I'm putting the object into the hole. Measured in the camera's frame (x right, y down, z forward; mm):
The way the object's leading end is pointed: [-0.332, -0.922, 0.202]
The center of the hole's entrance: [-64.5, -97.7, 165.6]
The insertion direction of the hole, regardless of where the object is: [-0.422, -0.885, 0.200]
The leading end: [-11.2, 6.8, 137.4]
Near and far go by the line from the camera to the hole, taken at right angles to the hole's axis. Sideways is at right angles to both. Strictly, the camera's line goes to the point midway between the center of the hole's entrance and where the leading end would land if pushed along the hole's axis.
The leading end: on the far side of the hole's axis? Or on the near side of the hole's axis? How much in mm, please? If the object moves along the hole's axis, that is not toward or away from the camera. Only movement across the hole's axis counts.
near side, 4.5 mm
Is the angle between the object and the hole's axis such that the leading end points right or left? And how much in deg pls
right, 6°
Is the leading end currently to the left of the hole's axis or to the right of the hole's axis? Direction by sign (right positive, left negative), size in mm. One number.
2.6
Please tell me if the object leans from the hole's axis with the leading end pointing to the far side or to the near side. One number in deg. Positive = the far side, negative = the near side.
0
